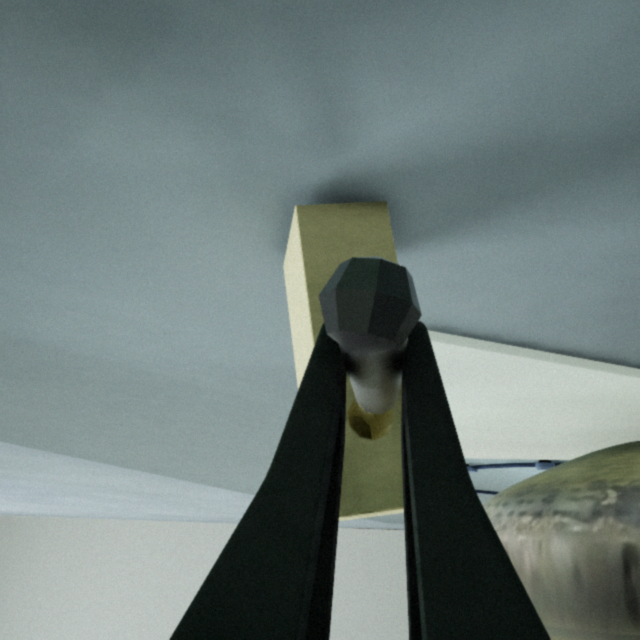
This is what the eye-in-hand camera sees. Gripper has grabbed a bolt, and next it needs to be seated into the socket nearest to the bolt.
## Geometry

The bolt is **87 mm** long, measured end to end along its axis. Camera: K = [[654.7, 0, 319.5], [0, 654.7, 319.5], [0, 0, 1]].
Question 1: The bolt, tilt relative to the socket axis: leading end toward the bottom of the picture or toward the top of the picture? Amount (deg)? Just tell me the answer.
5° up

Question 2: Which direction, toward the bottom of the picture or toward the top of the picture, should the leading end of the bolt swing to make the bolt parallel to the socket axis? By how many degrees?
5° down

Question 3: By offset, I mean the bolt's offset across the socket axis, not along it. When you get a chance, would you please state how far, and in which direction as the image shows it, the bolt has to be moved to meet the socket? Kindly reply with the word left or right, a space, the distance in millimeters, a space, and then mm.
right 2.2 mm

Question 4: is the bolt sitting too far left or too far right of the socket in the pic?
too far left

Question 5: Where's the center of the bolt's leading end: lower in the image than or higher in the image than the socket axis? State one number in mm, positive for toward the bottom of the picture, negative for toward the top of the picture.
-2.4

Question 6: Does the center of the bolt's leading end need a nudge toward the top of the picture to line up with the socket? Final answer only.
no

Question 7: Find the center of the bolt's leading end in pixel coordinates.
(377, 392)

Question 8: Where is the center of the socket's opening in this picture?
(371, 416)

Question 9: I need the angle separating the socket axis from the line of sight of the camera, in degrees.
16

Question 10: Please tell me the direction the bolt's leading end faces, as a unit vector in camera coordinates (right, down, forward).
[0.10, 0.25, 0.96]

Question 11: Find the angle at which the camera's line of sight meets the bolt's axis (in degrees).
8

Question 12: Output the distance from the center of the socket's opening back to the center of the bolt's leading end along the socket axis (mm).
18.2

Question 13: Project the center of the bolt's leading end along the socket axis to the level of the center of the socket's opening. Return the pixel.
(362, 407)

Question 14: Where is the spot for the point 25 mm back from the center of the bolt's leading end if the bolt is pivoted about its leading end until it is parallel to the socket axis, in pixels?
(401, 365)
